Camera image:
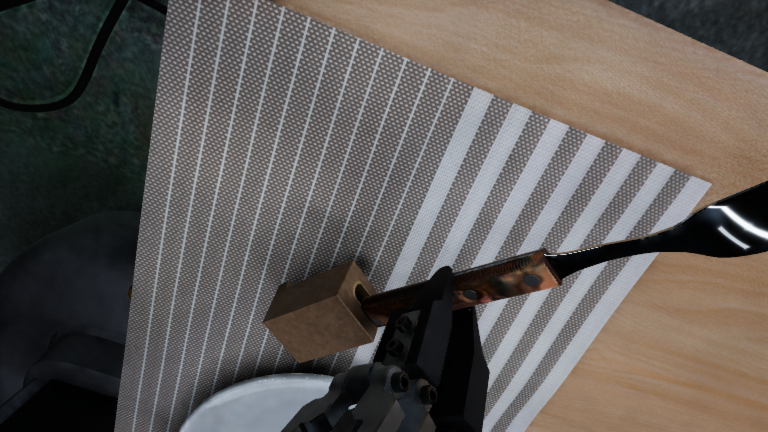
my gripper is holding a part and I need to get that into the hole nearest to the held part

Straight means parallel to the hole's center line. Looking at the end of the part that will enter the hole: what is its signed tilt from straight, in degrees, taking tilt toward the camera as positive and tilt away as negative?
-12°
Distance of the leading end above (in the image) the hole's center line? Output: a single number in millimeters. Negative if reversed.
-7.2
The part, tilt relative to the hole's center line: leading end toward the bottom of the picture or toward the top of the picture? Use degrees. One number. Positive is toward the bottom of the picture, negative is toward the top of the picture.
-3
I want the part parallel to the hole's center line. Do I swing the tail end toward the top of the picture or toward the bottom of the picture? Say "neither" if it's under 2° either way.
Up
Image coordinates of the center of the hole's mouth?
(365, 299)
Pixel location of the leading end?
(370, 312)
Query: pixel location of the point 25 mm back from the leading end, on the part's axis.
(405, 303)
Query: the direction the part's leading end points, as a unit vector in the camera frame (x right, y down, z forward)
[-0.72, 0.33, 0.61]
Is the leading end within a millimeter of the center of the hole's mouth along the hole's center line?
Yes
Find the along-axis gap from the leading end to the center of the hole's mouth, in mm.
0.8
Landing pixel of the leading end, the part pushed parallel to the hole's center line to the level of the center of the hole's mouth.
(369, 312)
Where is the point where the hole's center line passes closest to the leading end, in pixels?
(366, 299)
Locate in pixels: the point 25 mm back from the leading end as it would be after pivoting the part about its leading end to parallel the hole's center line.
(410, 299)
